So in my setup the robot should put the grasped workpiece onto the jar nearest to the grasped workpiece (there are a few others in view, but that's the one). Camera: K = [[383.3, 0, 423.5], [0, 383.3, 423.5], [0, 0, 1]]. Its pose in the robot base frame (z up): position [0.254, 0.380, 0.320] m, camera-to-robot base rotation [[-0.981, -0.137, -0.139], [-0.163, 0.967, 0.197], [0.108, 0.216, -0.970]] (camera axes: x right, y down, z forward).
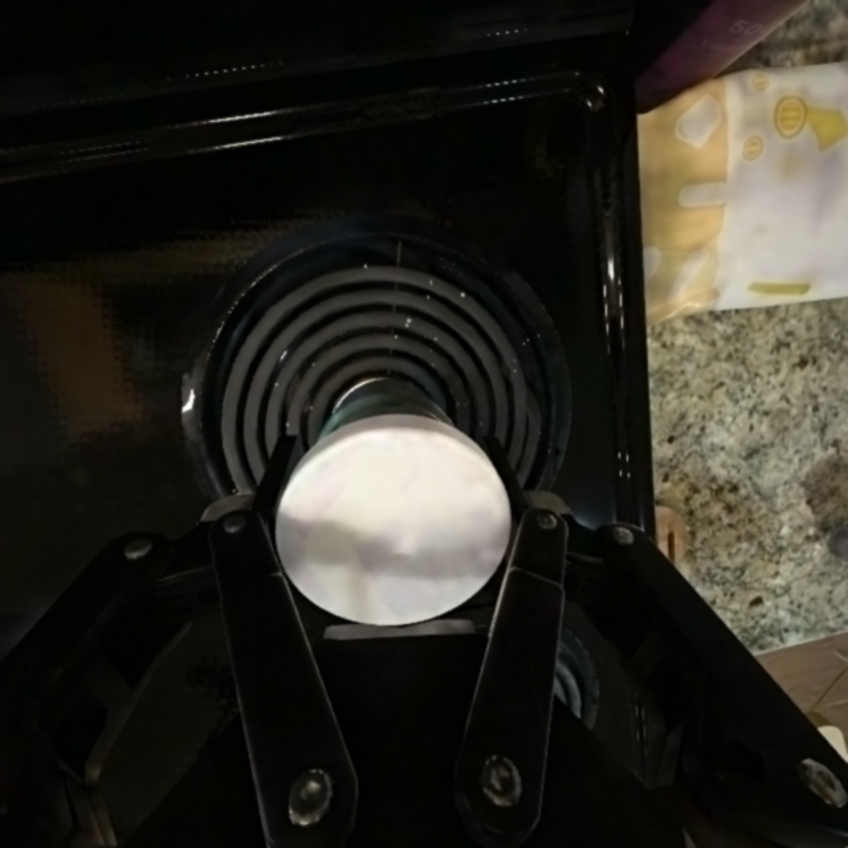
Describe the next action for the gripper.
Swing the grasped workpiece's rear end 8 degrees to the near side, pivoting on its leading end. Shift the grasped workpiece 1 mm left. Then guide it straight on.

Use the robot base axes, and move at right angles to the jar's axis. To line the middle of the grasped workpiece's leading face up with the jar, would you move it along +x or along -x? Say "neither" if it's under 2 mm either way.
neither

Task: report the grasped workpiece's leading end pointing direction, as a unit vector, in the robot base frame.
[0.00, -0.14, -0.99]

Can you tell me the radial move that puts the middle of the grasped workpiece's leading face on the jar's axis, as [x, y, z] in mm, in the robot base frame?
[0.5, 0.3, 0.0]
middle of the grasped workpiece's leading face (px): (395, 515)
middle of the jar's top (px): (390, 481)
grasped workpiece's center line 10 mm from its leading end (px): (395, 535)
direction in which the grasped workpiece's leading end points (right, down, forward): [-0.08, -0.35, 0.93]
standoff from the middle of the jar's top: 30 mm
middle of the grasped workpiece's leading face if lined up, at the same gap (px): (393, 516)
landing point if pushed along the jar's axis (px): (392, 480)
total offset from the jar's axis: 1 mm
